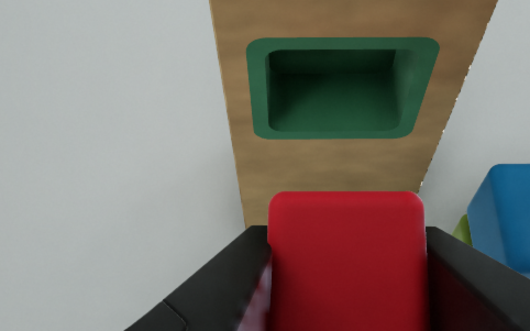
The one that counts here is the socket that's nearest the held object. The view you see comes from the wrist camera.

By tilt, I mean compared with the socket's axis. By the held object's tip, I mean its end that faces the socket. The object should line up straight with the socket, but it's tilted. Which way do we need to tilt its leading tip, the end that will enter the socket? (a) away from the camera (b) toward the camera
a
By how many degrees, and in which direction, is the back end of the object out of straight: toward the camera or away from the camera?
17°, away from the camera
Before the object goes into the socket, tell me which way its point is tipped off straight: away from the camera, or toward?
Toward
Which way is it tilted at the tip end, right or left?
right
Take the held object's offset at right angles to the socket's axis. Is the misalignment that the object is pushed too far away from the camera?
No
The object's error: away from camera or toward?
Toward the camera.
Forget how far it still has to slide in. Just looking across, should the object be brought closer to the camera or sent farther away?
farther away
